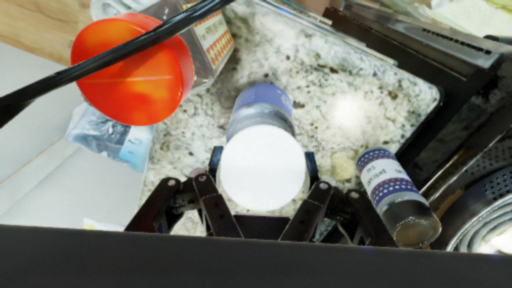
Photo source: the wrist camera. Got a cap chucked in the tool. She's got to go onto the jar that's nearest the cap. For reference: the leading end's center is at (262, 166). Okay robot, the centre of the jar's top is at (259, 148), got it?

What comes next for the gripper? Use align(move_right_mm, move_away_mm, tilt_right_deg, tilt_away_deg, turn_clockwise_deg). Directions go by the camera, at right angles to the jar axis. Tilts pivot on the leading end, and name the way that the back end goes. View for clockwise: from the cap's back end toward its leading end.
align(-3.5, -0.3, 0, 27, 0)
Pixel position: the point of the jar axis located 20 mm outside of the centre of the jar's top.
(258, 161)
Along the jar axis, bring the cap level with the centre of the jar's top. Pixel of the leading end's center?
(263, 148)
